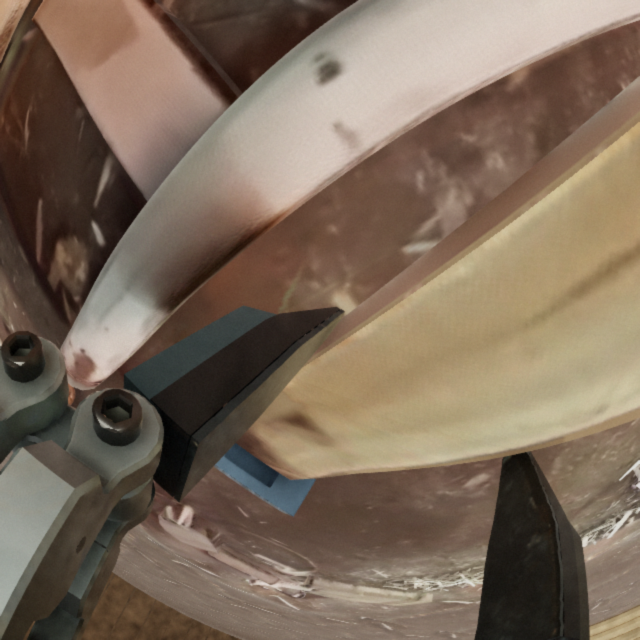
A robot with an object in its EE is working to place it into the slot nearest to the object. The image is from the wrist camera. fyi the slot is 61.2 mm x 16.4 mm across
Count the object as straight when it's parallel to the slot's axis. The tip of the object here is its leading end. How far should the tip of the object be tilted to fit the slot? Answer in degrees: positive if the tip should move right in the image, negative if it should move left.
+4°
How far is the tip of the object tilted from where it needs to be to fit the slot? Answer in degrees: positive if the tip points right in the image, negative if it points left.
-4°
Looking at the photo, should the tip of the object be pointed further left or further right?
It should be pointed further right.
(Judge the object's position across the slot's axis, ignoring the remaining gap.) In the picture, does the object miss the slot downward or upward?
It misses upward in the picture.
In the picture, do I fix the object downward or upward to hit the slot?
Fix it downward in the picture.
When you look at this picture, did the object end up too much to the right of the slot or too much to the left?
right
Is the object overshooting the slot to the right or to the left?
right
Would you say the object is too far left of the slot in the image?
No
